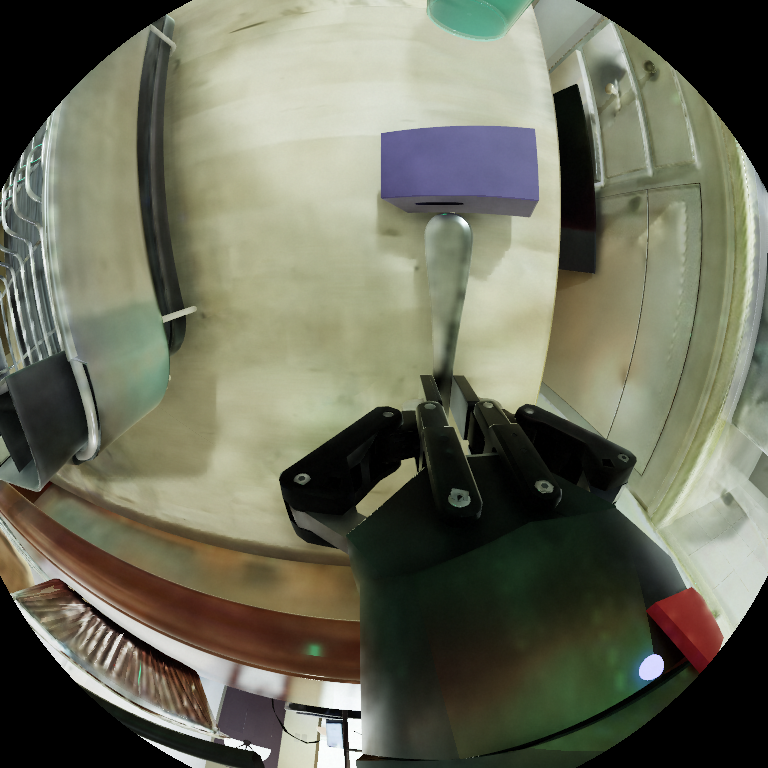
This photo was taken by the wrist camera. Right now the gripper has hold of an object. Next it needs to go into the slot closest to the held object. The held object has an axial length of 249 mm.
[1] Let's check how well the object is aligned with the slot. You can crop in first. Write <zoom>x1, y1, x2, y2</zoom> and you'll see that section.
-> <zoom>310, 160, 570, 420</zoom>
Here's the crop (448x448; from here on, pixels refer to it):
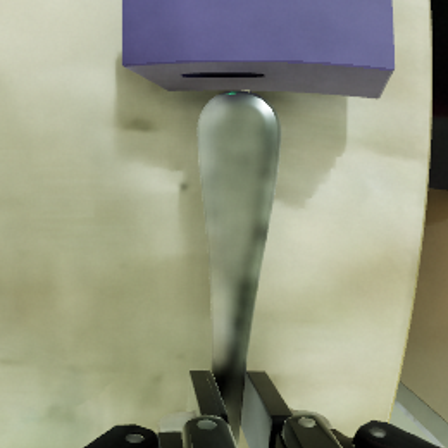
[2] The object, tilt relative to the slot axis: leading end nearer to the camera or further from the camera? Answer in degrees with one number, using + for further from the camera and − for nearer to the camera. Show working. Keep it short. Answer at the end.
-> If it were straight, the object would be seen about 79° from end-on
It's seen about 81° from end-on
Its tail end leans 81 - 79 = 2° further from the camera, so its leading end points nearer to the camera
=> -2
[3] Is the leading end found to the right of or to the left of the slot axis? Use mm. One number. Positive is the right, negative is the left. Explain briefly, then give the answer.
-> Leading end at (239, 90), slot at (222, 75)
Gap along the axis ≈ 5.7 mm
Pushed straight in, it lands at (239, 72)
Its miss has a component of 17.0 px to the right
Scale that way ≈ 3.38 px/mm
Offset = 17.0 / 3.38 = 5.0 mm
=> 5.0
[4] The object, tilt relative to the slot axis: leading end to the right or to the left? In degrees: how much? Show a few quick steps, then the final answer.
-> Leading end at (239, 90)
50 mm back along its center line: (235, 254)
If it were straight, that would be at (234, 254)
The difference has a component of 0.9 px to the right
At about 3.28 px/mm, that's 0.9 / 3.28 = 0.3 mm
Its tail end leans asin(0.3 / 50) = 0° that way
=> 0°
